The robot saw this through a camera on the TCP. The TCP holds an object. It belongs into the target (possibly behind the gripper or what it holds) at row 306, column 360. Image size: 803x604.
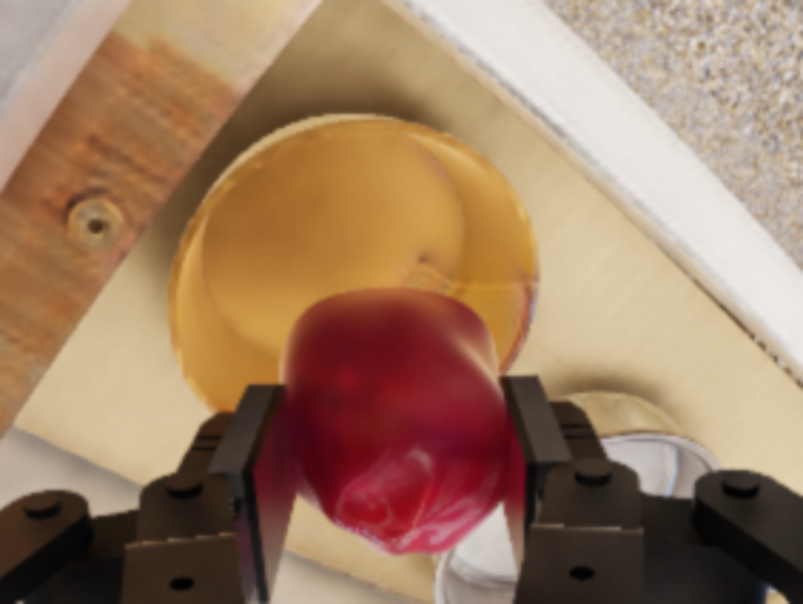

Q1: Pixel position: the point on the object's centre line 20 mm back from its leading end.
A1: (401, 437)
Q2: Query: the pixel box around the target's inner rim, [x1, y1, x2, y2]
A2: [177, 131, 530, 451]
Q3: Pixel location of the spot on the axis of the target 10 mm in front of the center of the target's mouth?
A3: (370, 329)
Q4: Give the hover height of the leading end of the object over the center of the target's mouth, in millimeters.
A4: 26.0 mm
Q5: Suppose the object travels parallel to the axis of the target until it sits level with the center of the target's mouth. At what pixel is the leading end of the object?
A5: (357, 311)
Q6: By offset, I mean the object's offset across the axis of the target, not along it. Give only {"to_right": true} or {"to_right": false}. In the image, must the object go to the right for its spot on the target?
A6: {"to_right": true}
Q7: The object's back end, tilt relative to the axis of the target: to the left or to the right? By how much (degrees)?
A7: Left, 6 degrees
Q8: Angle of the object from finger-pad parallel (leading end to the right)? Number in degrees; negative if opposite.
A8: -8
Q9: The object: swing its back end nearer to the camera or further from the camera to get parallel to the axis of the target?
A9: Further
